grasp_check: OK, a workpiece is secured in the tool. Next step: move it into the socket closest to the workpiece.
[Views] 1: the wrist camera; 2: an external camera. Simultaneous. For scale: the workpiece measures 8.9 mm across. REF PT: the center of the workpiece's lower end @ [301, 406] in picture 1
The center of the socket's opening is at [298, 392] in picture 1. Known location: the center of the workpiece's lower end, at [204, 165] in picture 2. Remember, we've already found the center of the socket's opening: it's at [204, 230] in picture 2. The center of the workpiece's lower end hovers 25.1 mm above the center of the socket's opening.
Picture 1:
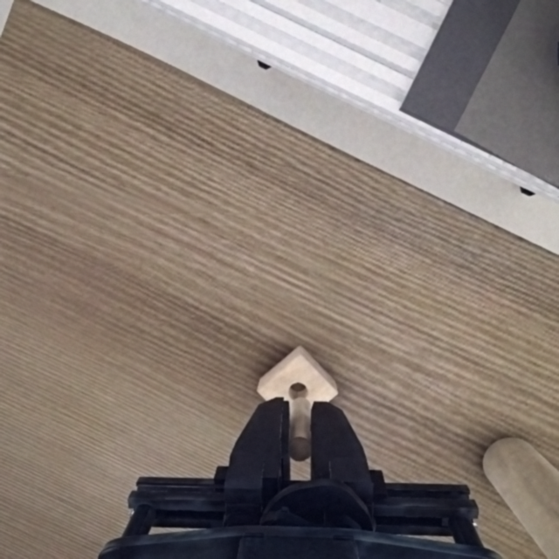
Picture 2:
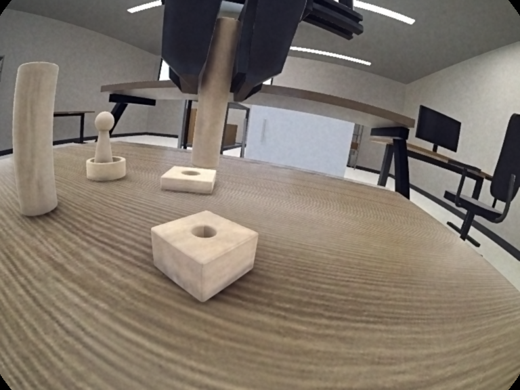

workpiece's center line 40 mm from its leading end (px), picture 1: [300, 441]
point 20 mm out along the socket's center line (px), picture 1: [297, 408]
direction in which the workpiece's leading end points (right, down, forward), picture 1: [0.06, -0.03, 1.00]
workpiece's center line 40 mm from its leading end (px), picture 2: [224, 40]
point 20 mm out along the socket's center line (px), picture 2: [207, 178]
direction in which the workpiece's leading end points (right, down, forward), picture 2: [-0.18, 0.91, 0.37]
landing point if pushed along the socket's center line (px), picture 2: [199, 234]
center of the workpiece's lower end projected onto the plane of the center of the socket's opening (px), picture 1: [301, 386]

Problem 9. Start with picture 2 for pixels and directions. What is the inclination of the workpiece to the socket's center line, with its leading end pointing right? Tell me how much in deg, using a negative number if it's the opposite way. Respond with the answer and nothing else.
-1

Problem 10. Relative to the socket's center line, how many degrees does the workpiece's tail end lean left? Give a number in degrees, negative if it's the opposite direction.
-1

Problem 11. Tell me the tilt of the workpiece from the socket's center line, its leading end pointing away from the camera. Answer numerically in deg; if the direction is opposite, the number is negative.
5

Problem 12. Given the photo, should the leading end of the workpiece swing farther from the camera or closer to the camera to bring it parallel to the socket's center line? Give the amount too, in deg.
closer, 5°

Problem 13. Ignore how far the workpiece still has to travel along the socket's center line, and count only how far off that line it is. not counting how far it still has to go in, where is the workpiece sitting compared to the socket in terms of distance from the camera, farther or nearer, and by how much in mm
nearer, 3 mm
